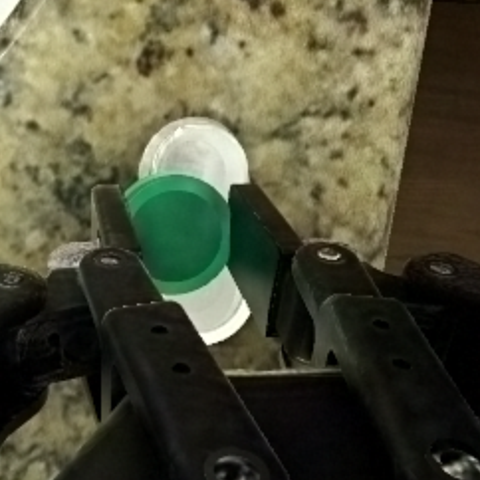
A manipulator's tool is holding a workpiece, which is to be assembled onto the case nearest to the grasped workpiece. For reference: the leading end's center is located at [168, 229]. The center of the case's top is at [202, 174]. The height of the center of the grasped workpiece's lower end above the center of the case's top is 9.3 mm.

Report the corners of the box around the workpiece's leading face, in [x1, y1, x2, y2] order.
[109, 171, 226, 285]
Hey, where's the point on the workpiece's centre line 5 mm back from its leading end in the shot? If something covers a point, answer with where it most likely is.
[171, 233]
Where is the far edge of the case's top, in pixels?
[246, 187]
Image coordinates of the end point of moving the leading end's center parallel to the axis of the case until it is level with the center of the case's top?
[158, 224]
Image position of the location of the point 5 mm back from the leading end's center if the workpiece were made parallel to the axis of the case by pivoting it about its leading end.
[173, 232]
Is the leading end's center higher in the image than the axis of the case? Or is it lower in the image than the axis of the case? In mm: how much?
17 mm lower
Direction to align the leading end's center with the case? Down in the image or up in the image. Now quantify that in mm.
17 mm up
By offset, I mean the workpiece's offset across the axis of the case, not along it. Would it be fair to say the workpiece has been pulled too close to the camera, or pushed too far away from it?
pulled
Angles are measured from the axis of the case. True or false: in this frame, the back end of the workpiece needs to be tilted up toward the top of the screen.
True
